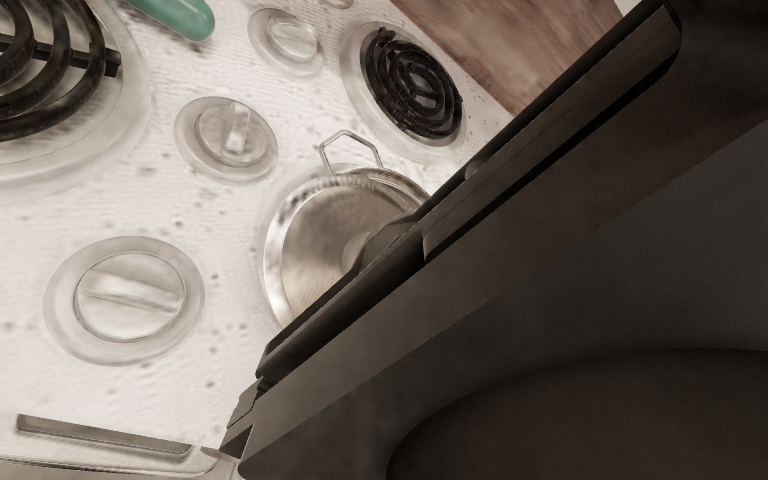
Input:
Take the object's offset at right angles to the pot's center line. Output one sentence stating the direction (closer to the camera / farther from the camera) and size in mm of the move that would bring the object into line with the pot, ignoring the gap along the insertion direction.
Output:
Move it 20.6 mm farther from the camera.
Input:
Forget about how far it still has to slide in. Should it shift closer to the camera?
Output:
No
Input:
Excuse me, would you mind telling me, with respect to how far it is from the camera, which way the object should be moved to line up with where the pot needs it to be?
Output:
Farther from the camera
